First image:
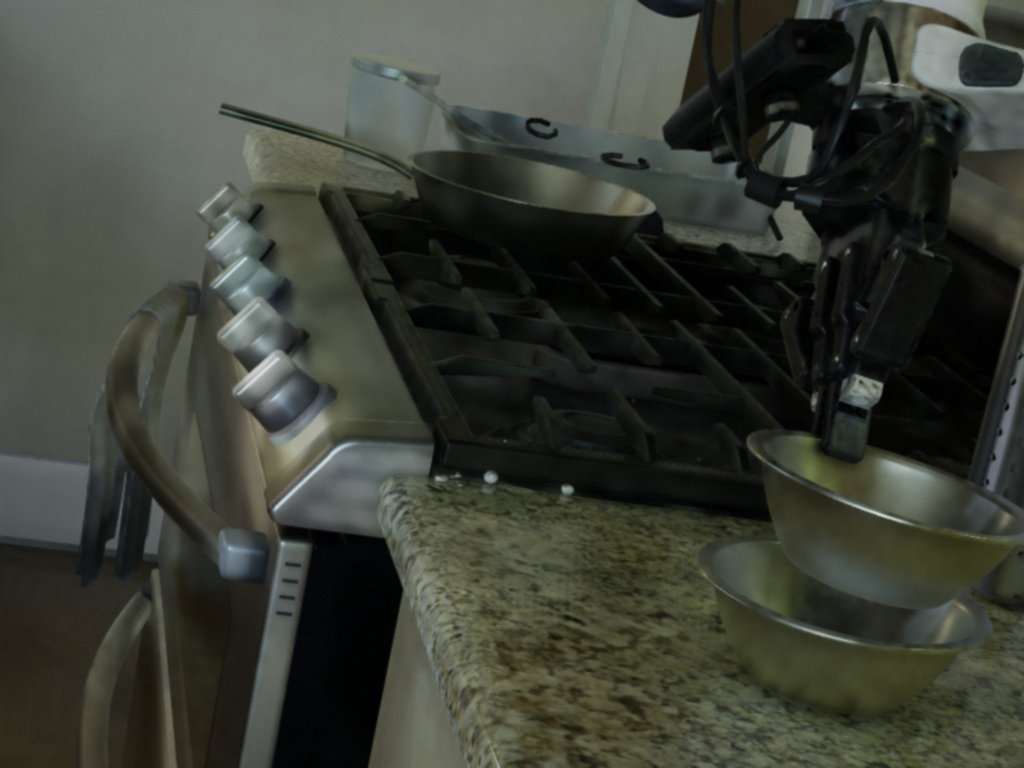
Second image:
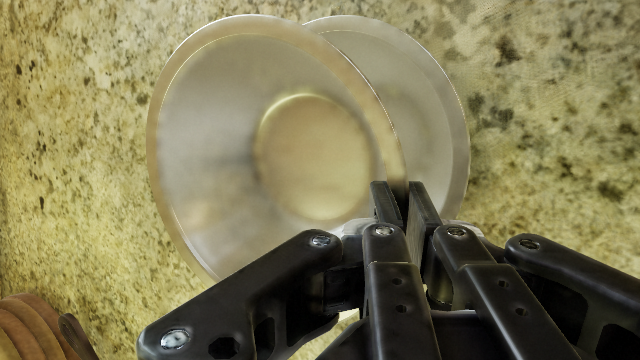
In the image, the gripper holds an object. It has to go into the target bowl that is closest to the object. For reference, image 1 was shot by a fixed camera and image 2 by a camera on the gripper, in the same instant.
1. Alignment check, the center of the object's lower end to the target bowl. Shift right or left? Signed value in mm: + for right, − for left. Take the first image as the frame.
-7.1

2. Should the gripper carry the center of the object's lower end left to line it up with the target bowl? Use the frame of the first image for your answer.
Yes

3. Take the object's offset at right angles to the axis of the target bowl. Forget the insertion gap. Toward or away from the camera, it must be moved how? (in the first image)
Away from the camera

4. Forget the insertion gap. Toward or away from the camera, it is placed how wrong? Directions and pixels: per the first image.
Too much toward the camera

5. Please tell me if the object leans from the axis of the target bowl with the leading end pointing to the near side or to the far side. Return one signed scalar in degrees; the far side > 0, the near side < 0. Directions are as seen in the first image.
-3

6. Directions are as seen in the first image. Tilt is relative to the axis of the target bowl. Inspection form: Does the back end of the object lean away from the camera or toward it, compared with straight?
The back end leans 3° away from the camera.

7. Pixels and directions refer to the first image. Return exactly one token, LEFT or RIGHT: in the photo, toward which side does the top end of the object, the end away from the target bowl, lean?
RIGHT
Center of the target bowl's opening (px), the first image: (843, 588)
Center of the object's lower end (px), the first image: (862, 579)
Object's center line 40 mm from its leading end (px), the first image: (888, 499)
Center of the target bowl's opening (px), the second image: (333, 154)
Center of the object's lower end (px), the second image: (311, 160)
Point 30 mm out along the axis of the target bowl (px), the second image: (302, 161)
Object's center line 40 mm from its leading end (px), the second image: (265, 179)
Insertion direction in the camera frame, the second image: [0.51, -0.17, 0.84]
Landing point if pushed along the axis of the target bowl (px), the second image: (320, 158)
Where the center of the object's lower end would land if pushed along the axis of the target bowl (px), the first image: (857, 596)
